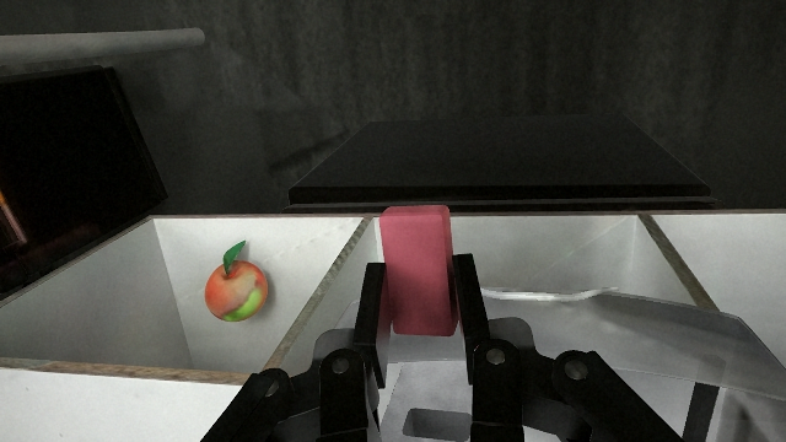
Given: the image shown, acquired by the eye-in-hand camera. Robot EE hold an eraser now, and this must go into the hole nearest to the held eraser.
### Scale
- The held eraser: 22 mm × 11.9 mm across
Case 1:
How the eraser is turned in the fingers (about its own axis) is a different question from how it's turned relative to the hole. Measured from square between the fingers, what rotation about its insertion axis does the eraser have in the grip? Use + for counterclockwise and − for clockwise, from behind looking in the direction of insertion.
-12.1°
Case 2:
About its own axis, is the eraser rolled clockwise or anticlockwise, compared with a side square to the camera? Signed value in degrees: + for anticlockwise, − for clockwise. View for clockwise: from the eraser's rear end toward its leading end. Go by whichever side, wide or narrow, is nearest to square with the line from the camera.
-15.9
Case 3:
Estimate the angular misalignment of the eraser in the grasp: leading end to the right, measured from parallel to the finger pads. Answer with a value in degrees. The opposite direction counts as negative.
-0.1
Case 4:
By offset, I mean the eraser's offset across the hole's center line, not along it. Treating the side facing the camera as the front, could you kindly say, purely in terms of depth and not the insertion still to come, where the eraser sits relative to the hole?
Behind it
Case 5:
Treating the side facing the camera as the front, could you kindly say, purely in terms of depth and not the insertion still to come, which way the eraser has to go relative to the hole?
Toward the front
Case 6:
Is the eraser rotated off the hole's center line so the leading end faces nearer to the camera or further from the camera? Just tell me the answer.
Nearer
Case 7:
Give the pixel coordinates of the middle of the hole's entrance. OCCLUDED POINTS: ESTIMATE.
[437, 424]
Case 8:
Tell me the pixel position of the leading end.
[426, 329]
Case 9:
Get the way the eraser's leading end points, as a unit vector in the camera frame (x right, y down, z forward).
[0.12, 0.95, 0.29]
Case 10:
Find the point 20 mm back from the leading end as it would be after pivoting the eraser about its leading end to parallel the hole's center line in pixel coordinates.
[421, 278]
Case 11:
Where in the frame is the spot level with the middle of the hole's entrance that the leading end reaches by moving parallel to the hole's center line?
[435, 411]
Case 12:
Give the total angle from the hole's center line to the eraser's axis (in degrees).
4.1
